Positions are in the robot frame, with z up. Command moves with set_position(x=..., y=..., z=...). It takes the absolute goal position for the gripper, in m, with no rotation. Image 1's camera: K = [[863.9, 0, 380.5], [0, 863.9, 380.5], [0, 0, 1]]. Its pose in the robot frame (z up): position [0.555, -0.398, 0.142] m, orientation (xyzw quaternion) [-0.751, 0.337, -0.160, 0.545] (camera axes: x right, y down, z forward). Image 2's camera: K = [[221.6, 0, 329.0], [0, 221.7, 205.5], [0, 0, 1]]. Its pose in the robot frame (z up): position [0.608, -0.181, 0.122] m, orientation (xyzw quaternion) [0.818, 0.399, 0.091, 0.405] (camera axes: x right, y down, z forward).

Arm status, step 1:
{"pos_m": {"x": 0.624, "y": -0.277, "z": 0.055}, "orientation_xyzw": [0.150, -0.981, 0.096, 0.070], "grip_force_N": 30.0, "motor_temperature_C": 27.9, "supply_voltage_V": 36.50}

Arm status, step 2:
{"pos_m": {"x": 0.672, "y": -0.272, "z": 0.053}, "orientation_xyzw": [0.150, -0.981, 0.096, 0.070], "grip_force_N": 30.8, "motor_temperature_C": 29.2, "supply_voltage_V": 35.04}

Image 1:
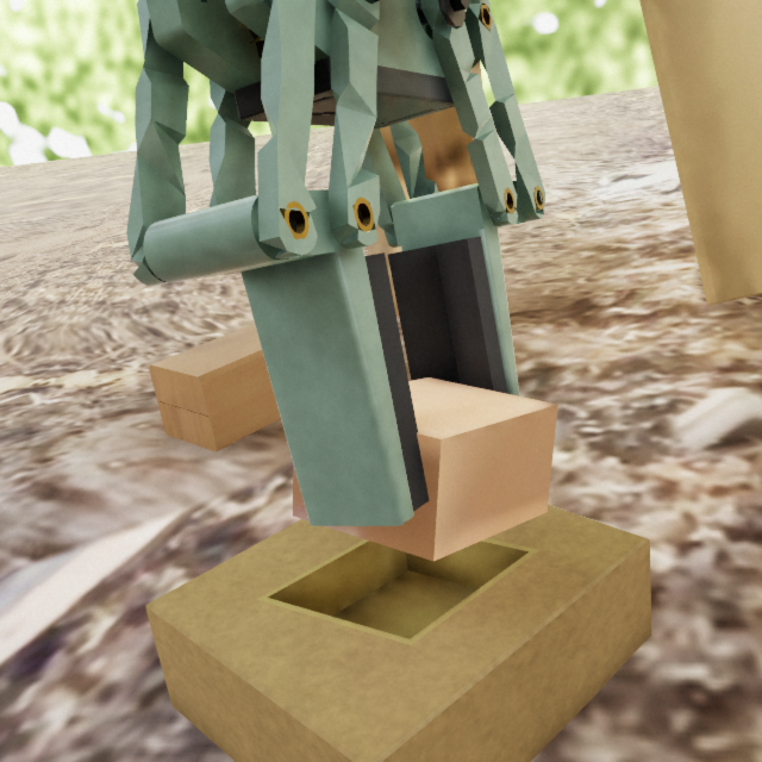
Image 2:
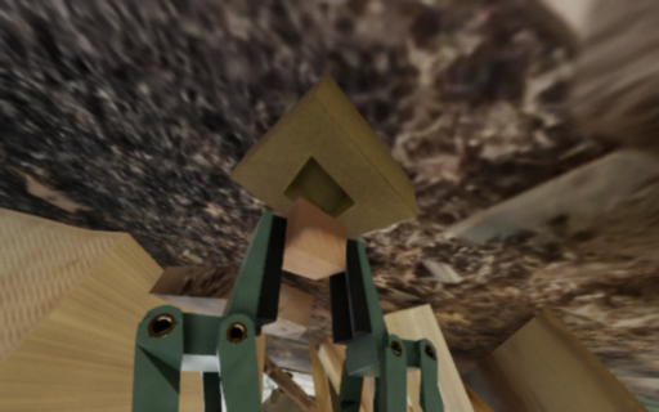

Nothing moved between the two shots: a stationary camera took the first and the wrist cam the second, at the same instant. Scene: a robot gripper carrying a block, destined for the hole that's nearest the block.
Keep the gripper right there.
set_position(x=0.672, y=-0.272, z=0.053)

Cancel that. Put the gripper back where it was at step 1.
set_position(x=0.624, y=-0.277, z=0.055)
